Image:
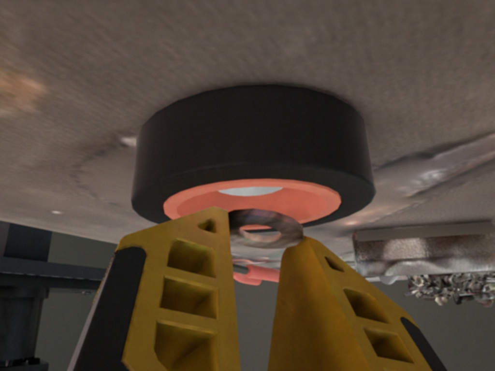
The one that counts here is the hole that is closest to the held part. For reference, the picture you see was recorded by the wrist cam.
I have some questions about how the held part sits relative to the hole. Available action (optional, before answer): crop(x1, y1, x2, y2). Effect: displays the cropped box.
crop(30, 20, 330, 320)
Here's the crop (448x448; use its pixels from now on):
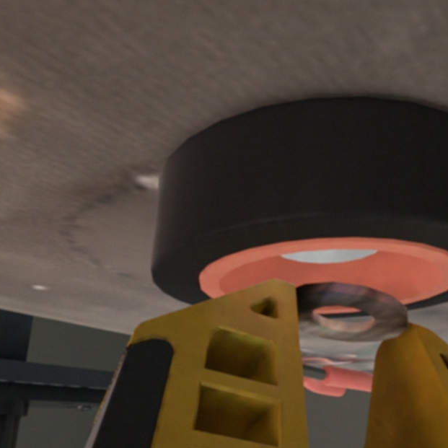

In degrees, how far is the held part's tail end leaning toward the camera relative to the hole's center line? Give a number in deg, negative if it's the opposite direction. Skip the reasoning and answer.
+11

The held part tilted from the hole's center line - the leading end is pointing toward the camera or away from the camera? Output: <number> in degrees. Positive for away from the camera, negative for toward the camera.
+11

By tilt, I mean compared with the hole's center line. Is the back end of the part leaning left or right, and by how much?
Left, 8°

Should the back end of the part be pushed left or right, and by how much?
Right, 8°

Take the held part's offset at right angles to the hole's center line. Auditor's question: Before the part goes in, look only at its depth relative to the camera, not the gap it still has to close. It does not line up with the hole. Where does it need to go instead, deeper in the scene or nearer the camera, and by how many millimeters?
Nearer the camera, 5 mm

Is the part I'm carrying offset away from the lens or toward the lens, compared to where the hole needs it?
It's offset away from the lens.

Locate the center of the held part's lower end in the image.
[344, 310]

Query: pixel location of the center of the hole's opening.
[328, 285]

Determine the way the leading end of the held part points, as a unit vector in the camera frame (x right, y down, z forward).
[0.13, -0.86, 0.49]

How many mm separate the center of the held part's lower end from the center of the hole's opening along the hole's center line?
4 mm

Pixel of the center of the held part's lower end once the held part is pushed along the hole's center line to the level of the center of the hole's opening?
[343, 291]
